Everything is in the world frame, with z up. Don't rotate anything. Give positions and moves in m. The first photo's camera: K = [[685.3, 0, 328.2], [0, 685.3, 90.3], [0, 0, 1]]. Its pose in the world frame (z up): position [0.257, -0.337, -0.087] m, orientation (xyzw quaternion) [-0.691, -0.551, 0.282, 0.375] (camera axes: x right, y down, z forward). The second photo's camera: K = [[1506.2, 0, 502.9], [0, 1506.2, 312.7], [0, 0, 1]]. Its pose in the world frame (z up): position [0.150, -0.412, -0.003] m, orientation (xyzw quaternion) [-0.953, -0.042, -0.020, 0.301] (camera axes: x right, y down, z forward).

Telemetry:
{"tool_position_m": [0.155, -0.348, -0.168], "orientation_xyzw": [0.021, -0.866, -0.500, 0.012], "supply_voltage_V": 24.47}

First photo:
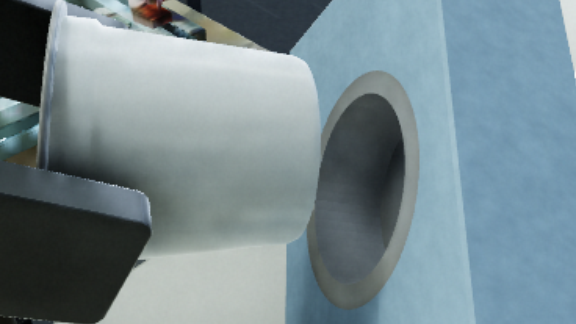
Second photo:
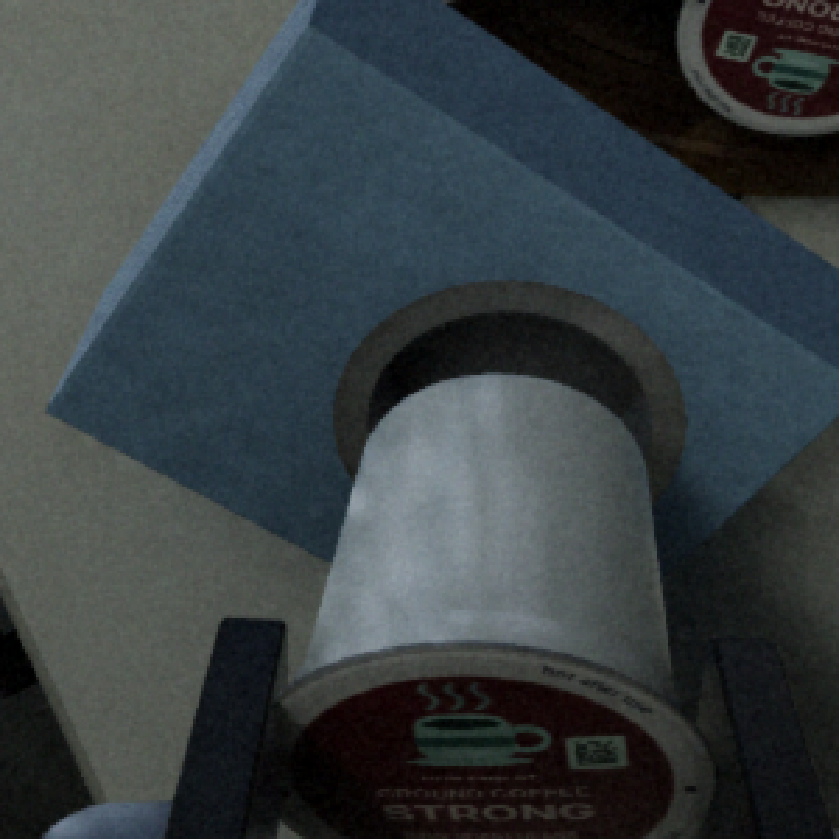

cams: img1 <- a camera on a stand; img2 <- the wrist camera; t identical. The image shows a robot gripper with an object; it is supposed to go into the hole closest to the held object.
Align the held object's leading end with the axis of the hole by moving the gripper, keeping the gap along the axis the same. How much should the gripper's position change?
[0.000, -0.002, -0.006]
